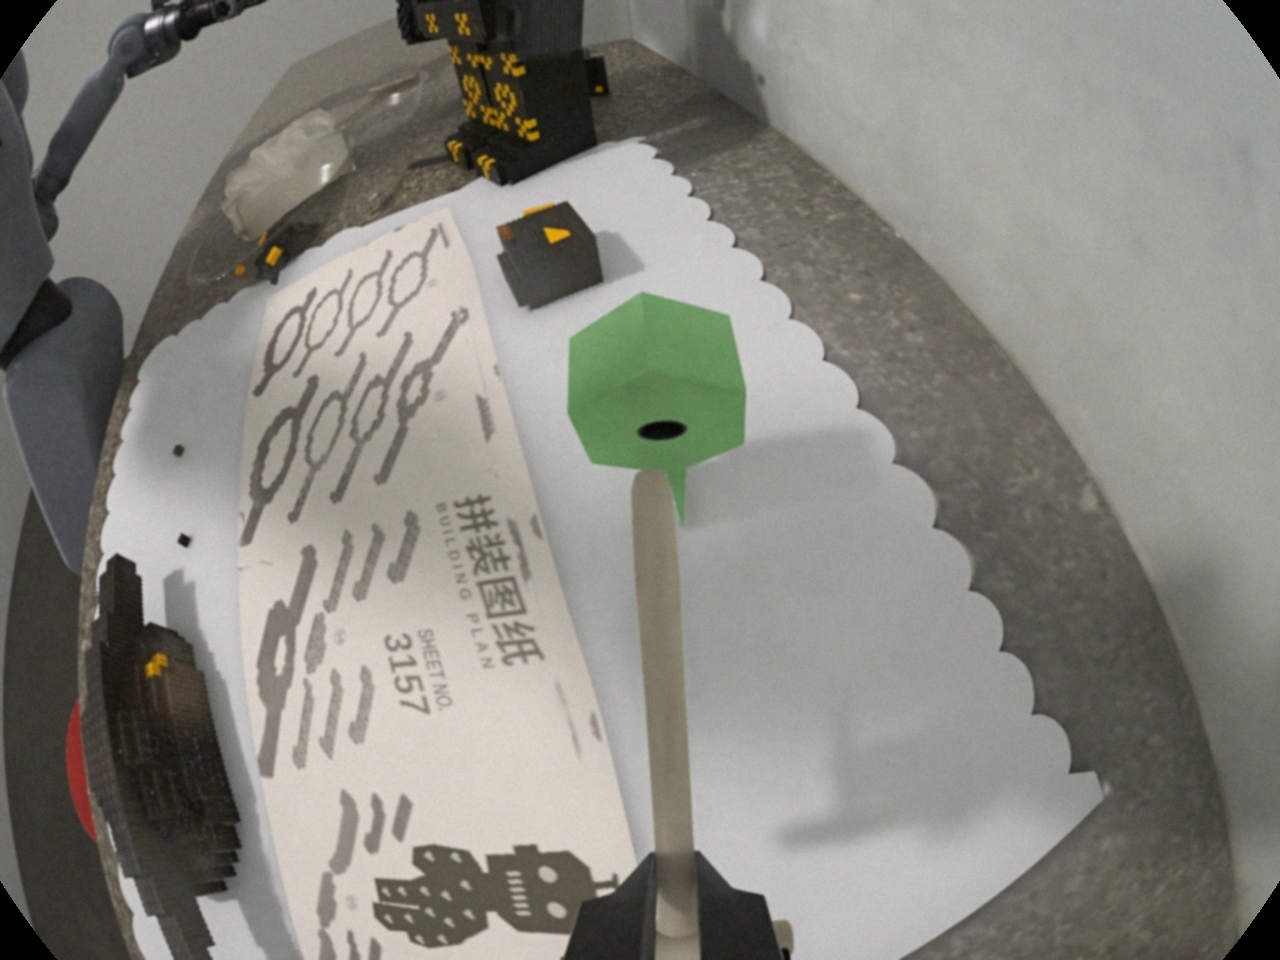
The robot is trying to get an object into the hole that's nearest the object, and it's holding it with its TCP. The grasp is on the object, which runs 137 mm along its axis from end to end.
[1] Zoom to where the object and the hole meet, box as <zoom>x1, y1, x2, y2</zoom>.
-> <zoom>530, 370, 810, 650</zoom>
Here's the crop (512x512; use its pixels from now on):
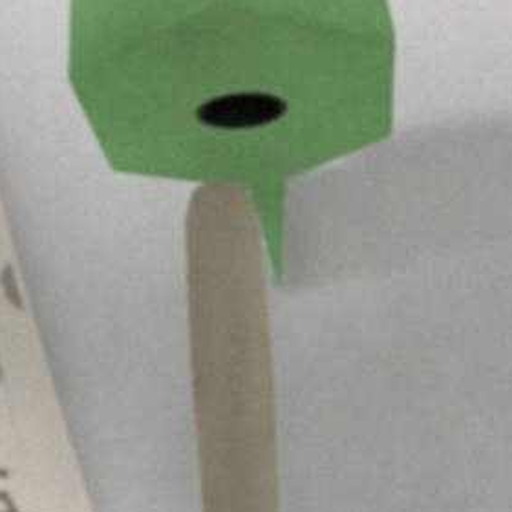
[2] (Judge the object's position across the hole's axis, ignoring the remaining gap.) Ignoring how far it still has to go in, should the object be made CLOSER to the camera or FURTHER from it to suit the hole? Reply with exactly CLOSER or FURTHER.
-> FURTHER
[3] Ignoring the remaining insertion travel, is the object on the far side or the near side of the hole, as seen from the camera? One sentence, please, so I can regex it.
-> It is on the near side.
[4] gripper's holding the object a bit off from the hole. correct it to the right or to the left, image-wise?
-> to the right
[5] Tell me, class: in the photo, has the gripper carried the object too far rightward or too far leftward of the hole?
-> It has carried it too far leftward.
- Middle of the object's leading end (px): (219, 184)
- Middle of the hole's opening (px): (241, 111)
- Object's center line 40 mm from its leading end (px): (236, 438)
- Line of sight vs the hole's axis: 57°
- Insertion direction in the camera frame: [-0.06, -0.89, 0.46]
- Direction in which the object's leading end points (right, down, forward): [-0.05, -0.89, 0.45]
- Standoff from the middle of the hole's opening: 16 mm
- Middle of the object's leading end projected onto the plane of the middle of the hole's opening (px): (212, 101)
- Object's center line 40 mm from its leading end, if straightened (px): (238, 437)
